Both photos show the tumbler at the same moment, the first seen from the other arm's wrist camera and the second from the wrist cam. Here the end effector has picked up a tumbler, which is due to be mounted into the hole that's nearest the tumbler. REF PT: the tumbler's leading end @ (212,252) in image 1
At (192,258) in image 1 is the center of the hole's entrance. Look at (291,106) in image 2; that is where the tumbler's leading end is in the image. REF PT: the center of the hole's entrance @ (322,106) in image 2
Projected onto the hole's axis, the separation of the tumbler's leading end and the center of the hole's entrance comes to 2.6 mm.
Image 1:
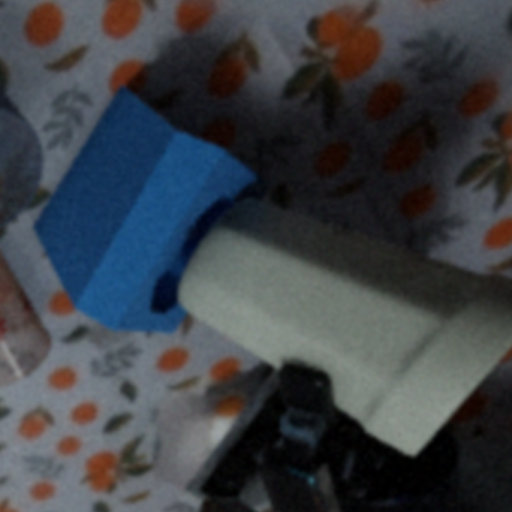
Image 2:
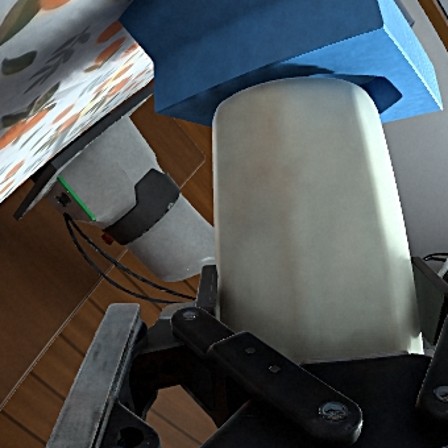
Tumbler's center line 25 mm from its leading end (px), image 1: (255,272)
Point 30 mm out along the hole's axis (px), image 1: (244,283)
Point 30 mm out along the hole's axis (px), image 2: (332,171)
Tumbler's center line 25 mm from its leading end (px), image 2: (299,164)
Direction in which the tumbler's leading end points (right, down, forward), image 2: [-0.10, -0.99, 0.07]
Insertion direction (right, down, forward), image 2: [-0.09, -0.99, 0.07]
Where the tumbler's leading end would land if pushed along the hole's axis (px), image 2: (290,100)
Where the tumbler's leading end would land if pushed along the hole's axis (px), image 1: (208,250)
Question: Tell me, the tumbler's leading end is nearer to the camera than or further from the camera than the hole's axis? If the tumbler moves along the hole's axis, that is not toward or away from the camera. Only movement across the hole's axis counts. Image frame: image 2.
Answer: Nearer
